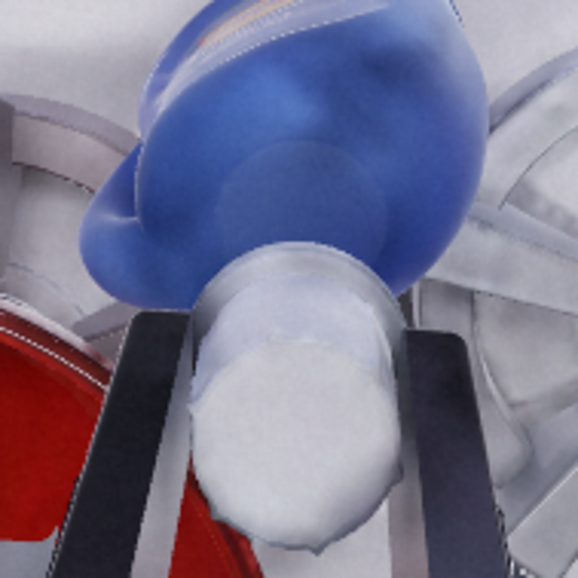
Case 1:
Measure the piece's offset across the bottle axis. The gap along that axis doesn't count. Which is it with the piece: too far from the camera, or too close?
Too far from the camera, 8.7 mm.
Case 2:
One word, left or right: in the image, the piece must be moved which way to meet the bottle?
left
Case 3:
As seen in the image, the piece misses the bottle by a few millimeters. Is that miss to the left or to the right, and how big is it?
To the right, 1.0 mm
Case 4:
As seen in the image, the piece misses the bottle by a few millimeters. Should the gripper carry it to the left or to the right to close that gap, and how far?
To the left, 1.0 mm
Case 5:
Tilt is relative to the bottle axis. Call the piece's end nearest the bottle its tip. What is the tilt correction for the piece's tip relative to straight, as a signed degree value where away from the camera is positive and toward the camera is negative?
-10°
